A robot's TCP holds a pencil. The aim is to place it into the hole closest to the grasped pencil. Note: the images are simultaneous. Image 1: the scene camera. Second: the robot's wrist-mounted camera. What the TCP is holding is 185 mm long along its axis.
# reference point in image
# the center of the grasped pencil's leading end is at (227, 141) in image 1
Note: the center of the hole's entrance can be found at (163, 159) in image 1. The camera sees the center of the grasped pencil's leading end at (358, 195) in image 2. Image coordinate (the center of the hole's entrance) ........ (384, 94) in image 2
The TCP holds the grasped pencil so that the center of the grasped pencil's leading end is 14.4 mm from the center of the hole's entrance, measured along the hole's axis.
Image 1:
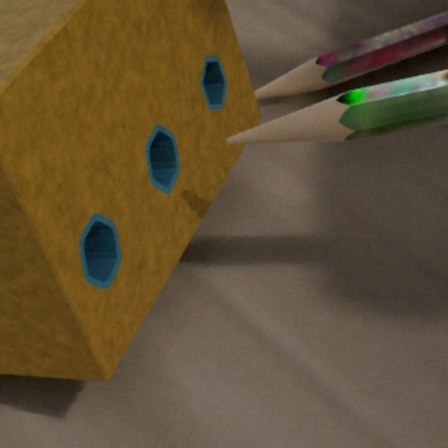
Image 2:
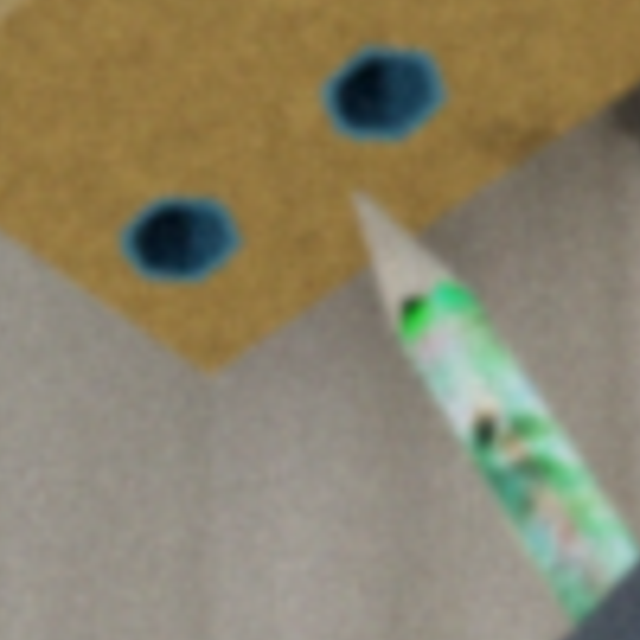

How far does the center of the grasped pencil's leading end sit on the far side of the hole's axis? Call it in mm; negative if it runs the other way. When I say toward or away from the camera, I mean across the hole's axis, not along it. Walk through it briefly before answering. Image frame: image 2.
Image 2: leading end at (358, 195), hole at (384, 94)
Image 1: leading end at (227, 141), hole at (163, 159)
Let g be the gap along the axis, d the offset away from image 2's camera, and s the offset to the right in image 2
s ≈ -4.3 mm
In image 2 it looks 7.9 mm out along the axis: 0.67 g + 0.74 d + 0.01 s = 7.9
In image 1 it looks -2.1 mm across the axis (down is positive): 1.0 d - 0.08 s = -2.1
Solving: g = 14.6 mm, d = -2.4 mm
Answer: -2.4
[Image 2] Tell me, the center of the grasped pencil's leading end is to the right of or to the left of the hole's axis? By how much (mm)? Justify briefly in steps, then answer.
Leading end at (358, 195), hole at (384, 94)
Gap along the axis ≈ 14.4 mm
Pushed straight in, it lands at (333, 87)
Its miss has a component of 47.1 px to the left
Scale that way ≈ 10.85 px/mm
Offset = 47.1 / 10.85 = 4.3 mm
Answer: 4.3 mm left
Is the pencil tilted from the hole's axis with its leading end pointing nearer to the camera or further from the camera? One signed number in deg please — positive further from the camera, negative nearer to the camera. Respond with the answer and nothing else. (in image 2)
6
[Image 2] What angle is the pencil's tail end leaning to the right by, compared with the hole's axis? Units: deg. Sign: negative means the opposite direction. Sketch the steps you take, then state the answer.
Leading end at (358, 195)
30 mm back along its center line: (490, 405)
If it were straight, that would be at (423, 458)
The difference has a component of 77.6 px to the right
At about 12.84 px/mm, that's 77.6 / 12.84 = 6.0 mm
Its tail end leans asin(6.0 / 30) = 12° that way, so its leading end points to the left
Answer: 12
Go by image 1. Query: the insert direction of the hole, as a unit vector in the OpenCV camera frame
[-0.83, 0.01, 0.56]
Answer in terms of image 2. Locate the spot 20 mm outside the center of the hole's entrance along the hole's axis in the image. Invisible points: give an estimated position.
(423, 246)
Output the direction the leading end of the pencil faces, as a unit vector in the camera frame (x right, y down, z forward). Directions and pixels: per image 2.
[-0.48, -0.56, 0.68]
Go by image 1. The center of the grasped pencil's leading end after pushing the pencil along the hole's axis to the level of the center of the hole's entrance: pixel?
(149, 147)
